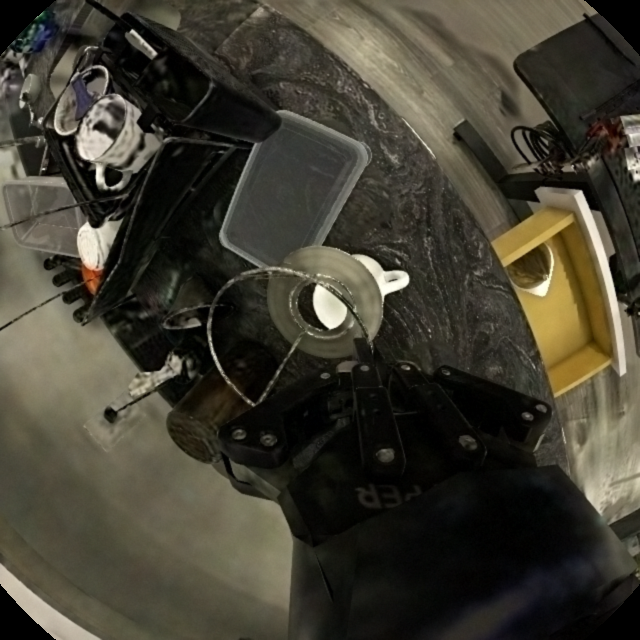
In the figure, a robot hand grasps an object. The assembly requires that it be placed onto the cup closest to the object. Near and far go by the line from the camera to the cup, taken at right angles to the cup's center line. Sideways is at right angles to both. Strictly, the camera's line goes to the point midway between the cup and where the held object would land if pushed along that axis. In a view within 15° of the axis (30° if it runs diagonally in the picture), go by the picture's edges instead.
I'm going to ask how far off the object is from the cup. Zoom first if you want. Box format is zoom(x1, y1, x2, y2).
zoom(220, 160, 470, 410)
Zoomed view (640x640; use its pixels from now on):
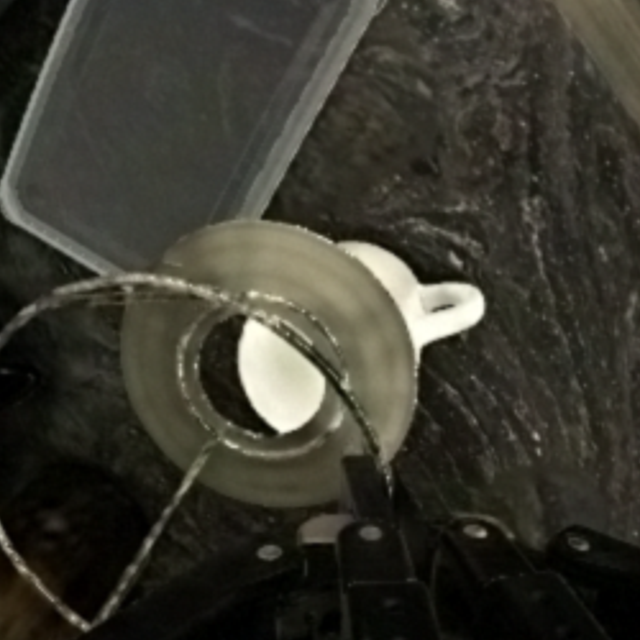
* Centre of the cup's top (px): (324, 369)
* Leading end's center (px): (260, 374)
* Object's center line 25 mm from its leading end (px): (235, 407)
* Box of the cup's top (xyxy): [236, 280, 415, 449]
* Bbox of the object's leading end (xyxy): [120, 219, 417, 506]
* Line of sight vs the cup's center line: 26 degrees
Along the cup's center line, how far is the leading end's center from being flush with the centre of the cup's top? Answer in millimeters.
Hard to tell at this size: about 70 to 102 mm. A closer look would settle it.
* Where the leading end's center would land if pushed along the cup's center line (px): (312, 300)
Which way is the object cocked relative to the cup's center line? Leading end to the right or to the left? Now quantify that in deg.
1 degree right
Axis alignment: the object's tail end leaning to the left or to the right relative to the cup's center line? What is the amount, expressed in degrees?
1 degree left
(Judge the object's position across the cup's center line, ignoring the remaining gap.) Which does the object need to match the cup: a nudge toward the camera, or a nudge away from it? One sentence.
It needs a nudge away from the camera.
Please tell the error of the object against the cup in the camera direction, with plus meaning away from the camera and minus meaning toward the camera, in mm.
-24.8 mm
